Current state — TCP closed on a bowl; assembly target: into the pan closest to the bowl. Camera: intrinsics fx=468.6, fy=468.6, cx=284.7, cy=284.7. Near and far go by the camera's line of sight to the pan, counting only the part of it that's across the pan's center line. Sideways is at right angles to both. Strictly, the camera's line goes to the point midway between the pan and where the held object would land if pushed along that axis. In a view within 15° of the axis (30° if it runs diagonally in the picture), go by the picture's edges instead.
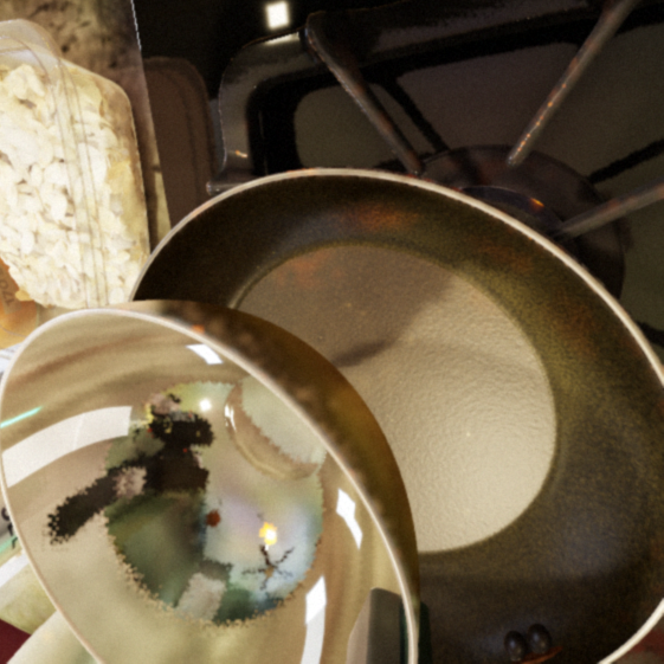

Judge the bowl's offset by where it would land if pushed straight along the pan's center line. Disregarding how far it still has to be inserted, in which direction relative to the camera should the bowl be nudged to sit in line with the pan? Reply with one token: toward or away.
away
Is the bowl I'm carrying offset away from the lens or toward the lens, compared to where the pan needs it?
It's offset toward the lens.
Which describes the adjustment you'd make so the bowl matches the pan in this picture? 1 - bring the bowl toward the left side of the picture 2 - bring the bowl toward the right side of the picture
2
